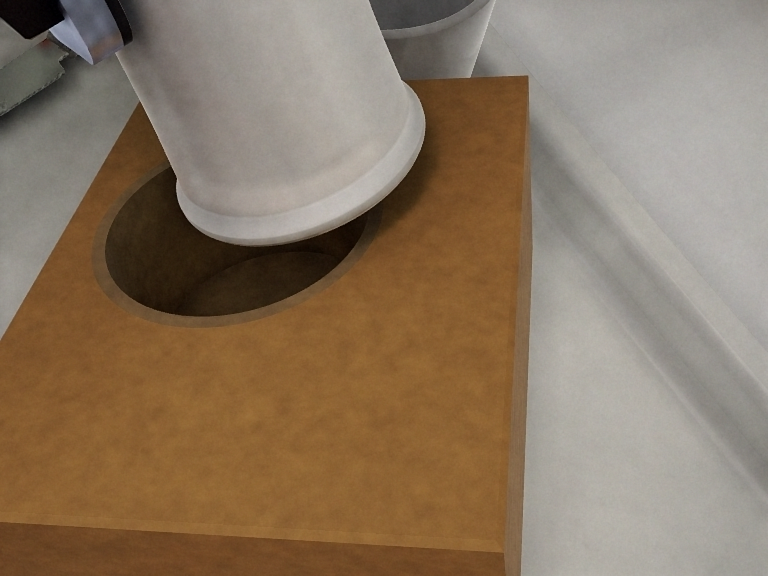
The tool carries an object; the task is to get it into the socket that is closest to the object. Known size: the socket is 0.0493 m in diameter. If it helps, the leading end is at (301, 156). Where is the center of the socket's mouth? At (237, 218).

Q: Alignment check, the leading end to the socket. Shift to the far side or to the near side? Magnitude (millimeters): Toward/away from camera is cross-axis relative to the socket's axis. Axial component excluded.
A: near side, 2.3 mm
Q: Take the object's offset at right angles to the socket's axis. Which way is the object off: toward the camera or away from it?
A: Away from the camera, 2.3 mm.
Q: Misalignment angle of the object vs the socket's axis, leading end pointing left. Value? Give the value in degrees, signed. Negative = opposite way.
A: -8.5
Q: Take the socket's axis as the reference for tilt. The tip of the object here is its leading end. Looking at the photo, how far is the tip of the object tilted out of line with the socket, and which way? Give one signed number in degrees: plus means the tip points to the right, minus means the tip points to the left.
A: 8.5°
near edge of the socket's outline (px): (257, 308)
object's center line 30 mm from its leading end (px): (237, 10)
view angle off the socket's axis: 52.5°
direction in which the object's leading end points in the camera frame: [0.28, 0.67, 0.69]
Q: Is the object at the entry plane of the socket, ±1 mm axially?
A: no
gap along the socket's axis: 8.1 mm
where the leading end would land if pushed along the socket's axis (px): (310, 191)
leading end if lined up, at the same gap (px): (225, 184)
